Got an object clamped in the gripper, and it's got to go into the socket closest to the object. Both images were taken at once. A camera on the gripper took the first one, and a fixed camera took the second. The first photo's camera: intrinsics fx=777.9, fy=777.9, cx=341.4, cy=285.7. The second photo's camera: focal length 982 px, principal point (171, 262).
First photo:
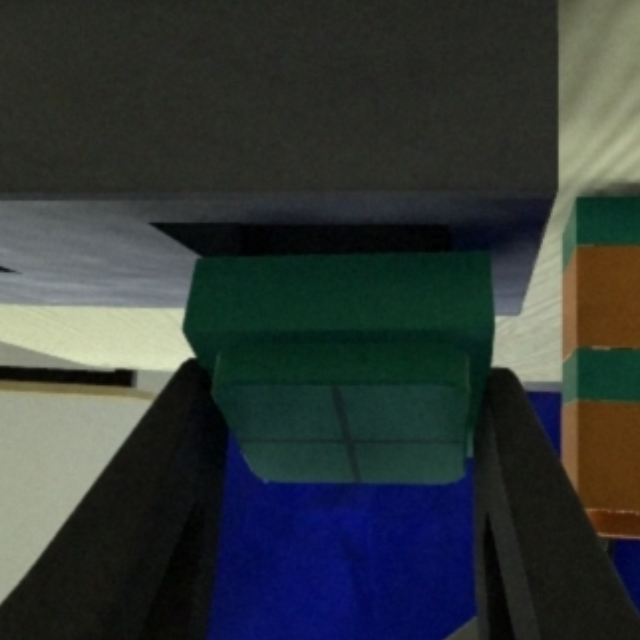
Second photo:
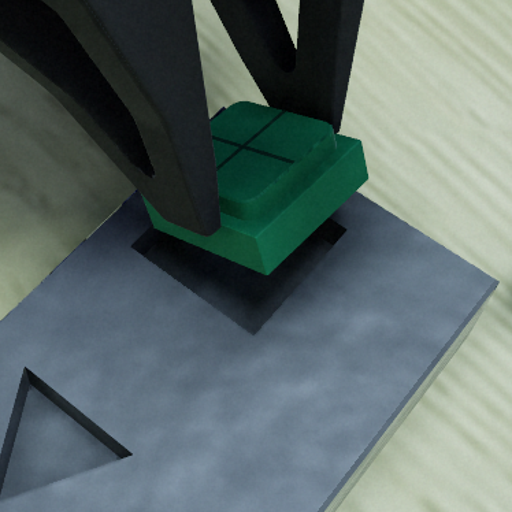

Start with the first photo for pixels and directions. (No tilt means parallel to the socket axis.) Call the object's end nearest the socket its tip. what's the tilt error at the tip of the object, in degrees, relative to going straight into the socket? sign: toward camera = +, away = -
-25°
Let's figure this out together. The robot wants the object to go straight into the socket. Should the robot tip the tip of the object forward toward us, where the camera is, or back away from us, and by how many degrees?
Forward toward us, 25 degrees.
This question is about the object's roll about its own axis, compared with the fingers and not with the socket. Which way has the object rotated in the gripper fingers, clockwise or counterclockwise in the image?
Counterclockwise
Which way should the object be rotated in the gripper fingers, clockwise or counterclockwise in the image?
Clockwise
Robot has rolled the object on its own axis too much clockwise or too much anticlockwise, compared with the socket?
clockwise
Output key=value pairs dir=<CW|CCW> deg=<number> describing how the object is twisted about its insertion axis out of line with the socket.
dir=CW deg=2
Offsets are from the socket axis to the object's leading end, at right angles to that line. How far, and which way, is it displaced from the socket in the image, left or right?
4.3 mm right
